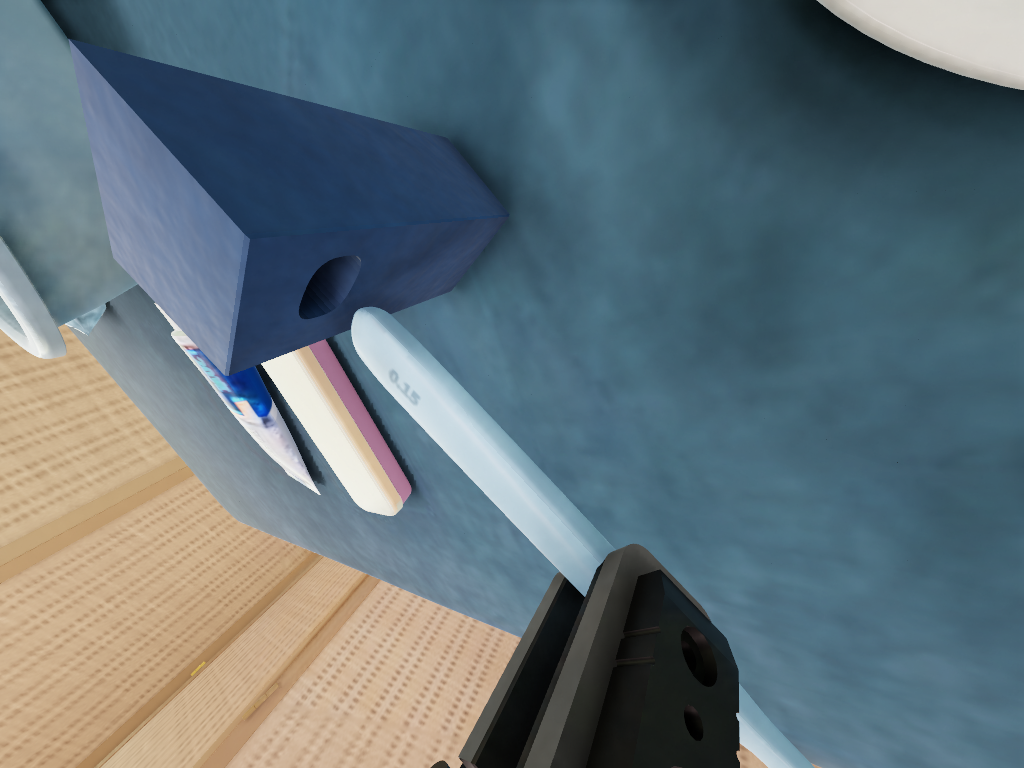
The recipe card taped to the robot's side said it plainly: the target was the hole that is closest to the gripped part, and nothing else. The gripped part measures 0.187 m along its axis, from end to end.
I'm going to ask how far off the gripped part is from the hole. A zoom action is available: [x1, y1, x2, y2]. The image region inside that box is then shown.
[230, 220, 480, 470]
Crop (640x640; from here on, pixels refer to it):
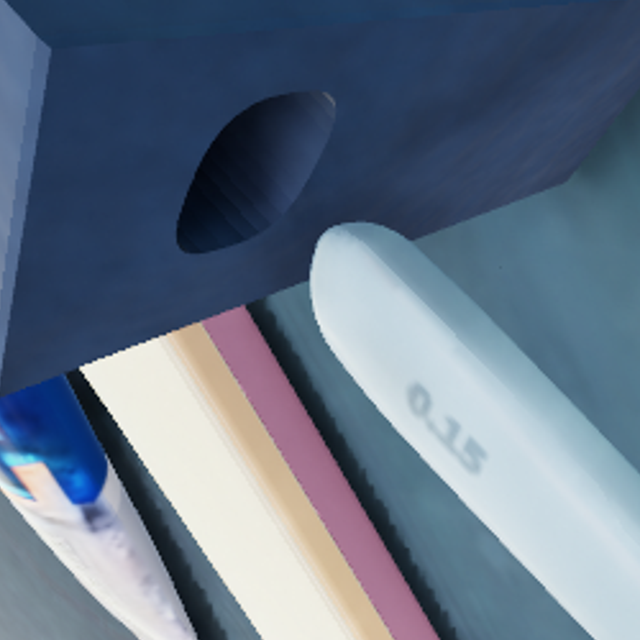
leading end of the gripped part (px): [323, 244]
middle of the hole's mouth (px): [256, 176]
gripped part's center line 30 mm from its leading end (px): [530, 468]
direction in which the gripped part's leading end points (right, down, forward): [-0.69, -0.71, 0.14]
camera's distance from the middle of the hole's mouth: 8.2 cm
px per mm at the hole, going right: 12.2
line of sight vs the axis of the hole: 64°
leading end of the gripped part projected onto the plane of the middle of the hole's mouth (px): [292, 209]

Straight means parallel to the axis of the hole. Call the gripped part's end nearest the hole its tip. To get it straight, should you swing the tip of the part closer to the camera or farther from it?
closer

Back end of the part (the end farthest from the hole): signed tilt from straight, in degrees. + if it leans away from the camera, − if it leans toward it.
-13°

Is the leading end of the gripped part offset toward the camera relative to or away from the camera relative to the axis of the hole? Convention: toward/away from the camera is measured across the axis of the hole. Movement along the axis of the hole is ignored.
away

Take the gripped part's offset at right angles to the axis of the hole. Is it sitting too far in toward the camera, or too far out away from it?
Too far out away from it
